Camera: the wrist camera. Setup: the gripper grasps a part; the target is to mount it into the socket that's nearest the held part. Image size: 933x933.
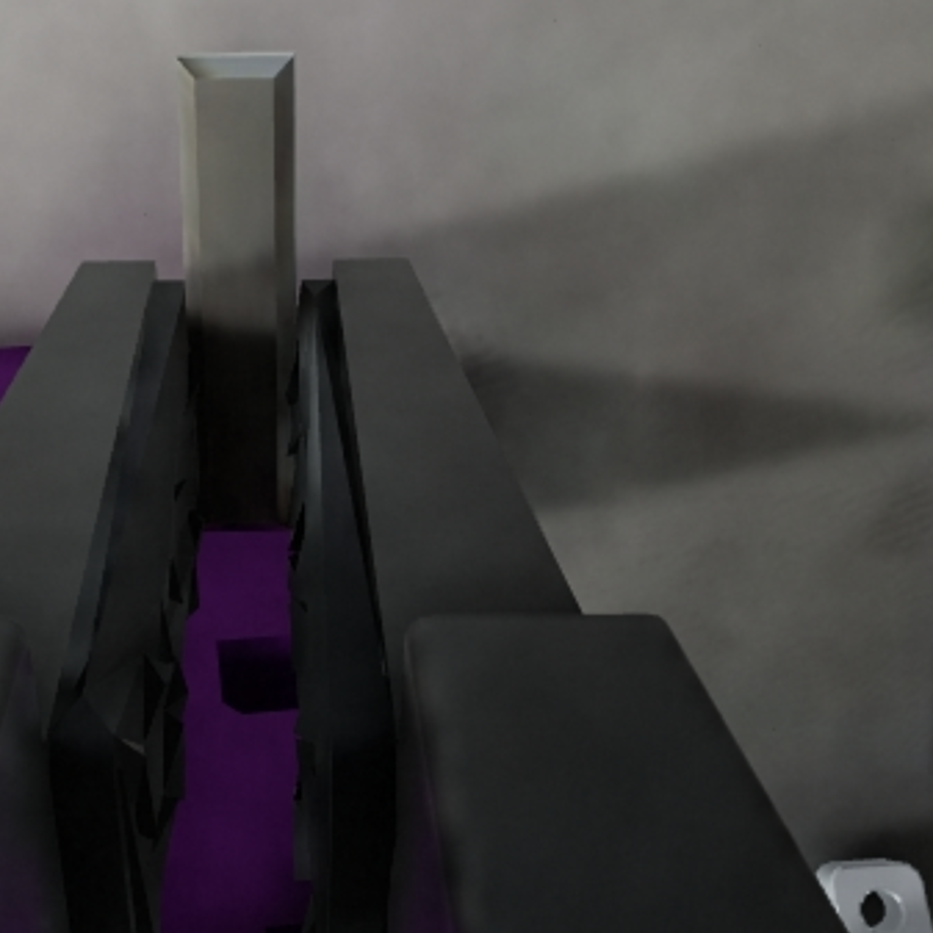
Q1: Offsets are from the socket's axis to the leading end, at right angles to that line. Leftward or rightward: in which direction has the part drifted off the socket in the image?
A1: Leftward
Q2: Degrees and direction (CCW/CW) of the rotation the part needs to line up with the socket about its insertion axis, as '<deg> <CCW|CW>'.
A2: 8 CCW
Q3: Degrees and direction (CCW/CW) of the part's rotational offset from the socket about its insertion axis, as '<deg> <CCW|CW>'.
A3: 8 CW
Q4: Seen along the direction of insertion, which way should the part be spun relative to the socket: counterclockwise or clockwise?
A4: It should be spun counterclockwise.
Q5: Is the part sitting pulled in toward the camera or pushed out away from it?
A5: Pulled in toward the camera, 5 mm.
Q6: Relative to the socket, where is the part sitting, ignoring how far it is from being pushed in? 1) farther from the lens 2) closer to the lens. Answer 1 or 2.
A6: 2
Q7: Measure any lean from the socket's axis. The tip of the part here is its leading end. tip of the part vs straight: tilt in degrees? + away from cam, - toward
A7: -10°
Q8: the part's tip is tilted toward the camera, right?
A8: yes
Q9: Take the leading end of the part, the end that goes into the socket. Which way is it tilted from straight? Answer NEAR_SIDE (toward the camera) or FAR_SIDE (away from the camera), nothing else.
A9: NEAR_SIDE
